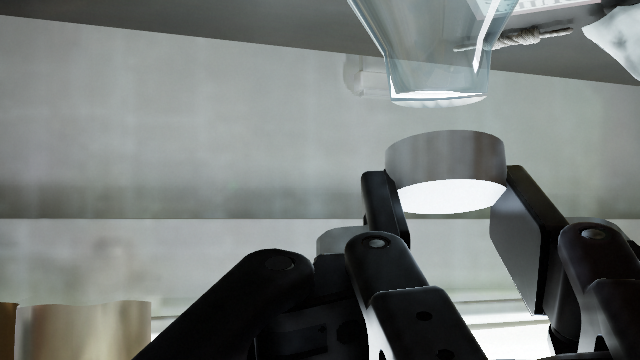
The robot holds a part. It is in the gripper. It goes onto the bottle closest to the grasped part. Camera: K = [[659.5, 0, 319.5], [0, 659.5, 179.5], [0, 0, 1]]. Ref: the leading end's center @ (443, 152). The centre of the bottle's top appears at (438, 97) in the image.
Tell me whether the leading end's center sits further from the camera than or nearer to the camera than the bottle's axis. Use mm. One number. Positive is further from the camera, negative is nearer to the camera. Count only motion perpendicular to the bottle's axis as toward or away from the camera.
-5.3

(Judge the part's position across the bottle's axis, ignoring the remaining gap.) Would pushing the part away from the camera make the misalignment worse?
No

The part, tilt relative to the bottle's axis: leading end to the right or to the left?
Left

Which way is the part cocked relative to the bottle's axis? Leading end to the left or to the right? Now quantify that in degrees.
Left, 2 degrees

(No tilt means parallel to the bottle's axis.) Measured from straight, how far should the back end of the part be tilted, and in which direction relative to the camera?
11°, away from the camera
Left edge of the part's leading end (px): (384, 156)
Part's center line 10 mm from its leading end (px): (446, 190)
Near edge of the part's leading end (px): (442, 130)
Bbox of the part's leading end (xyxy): [384, 129, 504, 171]
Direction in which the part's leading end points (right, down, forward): [-0.01, -0.95, 0.31]

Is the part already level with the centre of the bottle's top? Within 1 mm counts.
No
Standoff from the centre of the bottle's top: 15.3 mm
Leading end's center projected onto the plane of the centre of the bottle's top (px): (441, 92)
